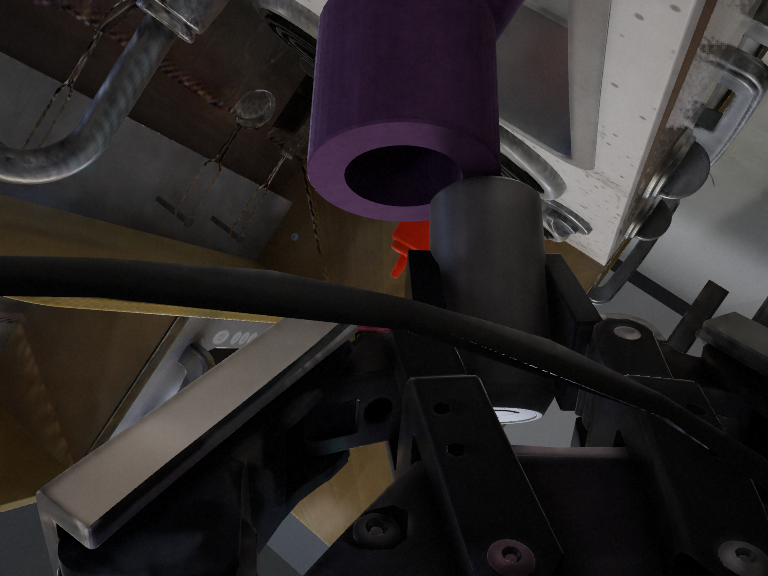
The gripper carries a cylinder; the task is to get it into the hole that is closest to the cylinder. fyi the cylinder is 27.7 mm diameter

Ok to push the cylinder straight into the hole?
No. Move the cylinder 20 mm left and 9 mm to the near side. Then guide it straight in.

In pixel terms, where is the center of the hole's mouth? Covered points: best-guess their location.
x=403, y=178

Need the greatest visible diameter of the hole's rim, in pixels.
118

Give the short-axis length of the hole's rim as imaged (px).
61

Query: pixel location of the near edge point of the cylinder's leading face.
x=487, y=171

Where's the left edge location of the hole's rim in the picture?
x=344, y=179

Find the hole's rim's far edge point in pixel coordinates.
x=406, y=206

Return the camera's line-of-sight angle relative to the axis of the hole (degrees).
59

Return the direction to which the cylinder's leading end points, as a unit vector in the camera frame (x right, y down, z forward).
[0.02, -0.94, 0.35]

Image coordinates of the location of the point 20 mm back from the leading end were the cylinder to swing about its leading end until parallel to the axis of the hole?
x=486, y=272

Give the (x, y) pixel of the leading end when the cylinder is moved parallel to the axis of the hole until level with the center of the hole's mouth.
x=484, y=194
